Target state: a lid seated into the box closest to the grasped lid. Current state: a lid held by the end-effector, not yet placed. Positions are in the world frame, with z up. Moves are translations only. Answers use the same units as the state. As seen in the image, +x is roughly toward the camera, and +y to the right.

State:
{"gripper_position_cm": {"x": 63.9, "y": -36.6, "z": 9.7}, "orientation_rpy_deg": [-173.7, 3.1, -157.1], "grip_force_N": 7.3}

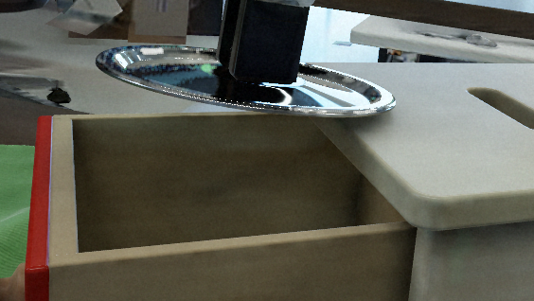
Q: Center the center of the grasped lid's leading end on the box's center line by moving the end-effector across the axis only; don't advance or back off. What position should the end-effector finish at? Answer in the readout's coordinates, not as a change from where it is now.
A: {"x": 65.2, "y": -35.8, "z": 9.7}
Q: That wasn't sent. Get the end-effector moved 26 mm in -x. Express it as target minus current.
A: {"x": -2.6, "y": 0.0, "z": 0.0}
